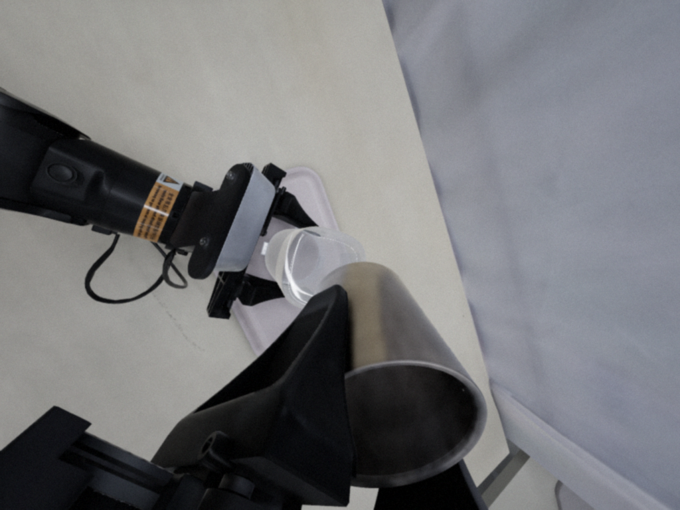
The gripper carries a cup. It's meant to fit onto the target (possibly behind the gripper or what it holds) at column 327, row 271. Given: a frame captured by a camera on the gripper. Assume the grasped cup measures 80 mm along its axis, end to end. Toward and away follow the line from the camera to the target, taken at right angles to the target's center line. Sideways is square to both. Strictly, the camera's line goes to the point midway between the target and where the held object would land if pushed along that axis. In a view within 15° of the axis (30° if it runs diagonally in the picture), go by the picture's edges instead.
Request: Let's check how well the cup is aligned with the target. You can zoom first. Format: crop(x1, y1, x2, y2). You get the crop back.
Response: crop(210, 100, 580, 470)
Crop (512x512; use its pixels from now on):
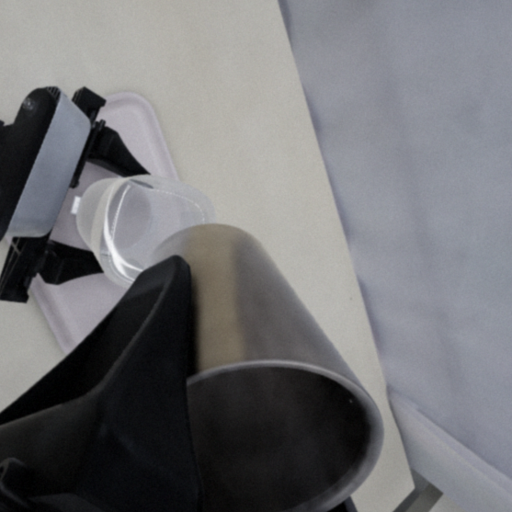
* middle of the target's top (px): (163, 236)
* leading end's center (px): (208, 286)
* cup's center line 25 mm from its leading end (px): (216, 319)
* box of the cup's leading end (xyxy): [140, 223, 275, 339]
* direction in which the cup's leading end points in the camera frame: [-0.05, -0.35, 0.93]
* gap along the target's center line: 20.0 mm
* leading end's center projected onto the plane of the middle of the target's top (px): (193, 276)
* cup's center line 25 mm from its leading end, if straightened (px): (234, 302)

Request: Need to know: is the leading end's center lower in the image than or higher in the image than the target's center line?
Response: lower

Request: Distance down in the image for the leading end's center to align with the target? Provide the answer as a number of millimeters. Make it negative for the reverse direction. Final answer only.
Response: -10.9

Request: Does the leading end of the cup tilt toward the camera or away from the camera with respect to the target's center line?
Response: away

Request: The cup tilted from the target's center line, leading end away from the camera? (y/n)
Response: yes

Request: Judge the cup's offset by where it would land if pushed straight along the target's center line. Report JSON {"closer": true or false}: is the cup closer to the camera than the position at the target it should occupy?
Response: {"closer": false}

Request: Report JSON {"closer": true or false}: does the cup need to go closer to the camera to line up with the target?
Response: {"closer": true}

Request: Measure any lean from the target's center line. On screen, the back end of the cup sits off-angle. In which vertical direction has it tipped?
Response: Down

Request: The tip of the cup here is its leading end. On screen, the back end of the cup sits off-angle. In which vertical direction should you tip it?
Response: Up
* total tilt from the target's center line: 24°
